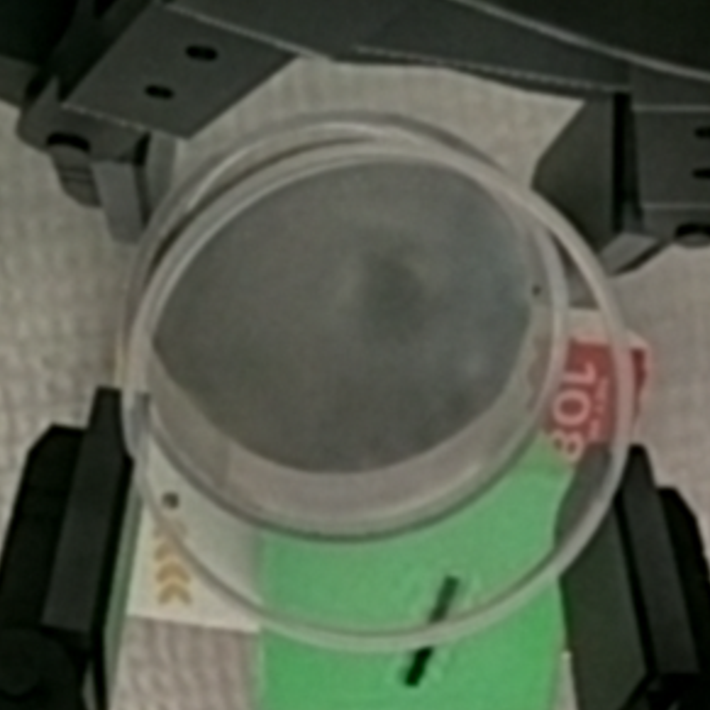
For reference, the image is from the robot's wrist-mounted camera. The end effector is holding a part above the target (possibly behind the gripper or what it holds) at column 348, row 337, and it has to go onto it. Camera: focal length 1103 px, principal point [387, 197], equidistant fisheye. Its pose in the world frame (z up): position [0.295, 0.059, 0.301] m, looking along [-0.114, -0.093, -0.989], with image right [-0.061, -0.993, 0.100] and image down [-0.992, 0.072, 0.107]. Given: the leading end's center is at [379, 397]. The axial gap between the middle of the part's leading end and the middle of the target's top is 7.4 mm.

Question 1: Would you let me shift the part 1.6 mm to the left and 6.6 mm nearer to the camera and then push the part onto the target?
Not yet. Swing the part's back end 5° to the left and 9° further from the camera, pivoting on its leading end. Then make that move, and slide it straight on.
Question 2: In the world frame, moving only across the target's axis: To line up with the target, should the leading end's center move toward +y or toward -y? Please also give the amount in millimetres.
3.0 mm +y
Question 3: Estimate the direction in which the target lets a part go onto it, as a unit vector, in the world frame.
[0.00, 0.00, -1.00]
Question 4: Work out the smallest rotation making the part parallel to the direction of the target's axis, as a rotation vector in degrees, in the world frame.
[-3, -10, 0]
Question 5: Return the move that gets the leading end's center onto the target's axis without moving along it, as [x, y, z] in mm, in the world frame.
[6.1, 3.0, 0.0]
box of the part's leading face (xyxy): [123, 142, 621, 638]
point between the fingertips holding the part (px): [365, 476]
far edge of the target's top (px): [411, 538]
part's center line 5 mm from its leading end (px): [385, 402]
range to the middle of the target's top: 14.2 cm
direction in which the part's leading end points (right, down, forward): [-0.15, 0.07, 0.99]
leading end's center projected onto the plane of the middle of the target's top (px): [374, 381]
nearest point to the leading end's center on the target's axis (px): [352, 351]
